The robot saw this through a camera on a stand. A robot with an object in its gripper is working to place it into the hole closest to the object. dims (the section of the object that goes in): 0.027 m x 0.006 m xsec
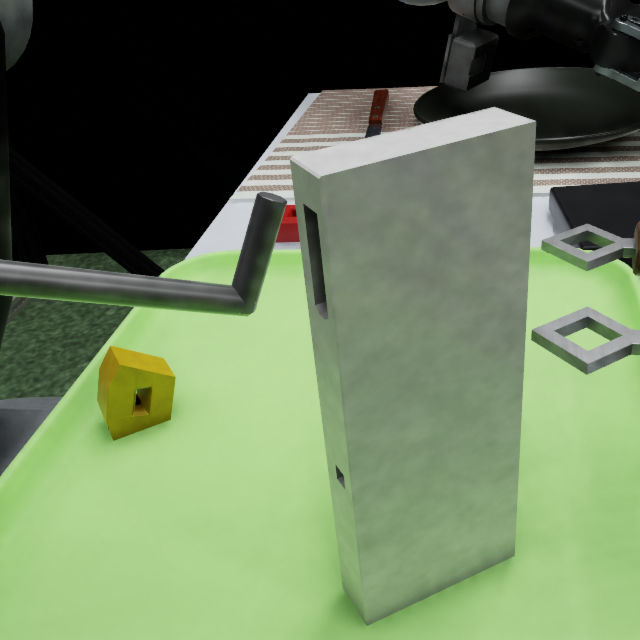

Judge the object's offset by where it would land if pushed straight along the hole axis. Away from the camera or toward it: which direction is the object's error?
Toward the camera.

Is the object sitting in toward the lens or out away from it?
in

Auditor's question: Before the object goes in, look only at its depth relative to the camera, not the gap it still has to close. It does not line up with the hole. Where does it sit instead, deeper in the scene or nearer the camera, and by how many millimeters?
Nearer the camera, 12.0 mm

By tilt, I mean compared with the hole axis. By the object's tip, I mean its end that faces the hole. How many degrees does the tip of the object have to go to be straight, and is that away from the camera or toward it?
13.5°, toward the camera

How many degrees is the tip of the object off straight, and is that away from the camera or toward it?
13.5°, away from the camera

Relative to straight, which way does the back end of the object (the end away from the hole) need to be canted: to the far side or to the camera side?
Far side

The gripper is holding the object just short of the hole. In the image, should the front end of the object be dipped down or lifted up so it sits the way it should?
up

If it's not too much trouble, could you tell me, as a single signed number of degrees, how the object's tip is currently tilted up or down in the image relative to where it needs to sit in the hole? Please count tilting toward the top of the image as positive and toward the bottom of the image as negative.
-20.8°

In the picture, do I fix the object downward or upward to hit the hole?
Fix it downward in the picture.

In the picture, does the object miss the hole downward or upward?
It misses upward in the picture.
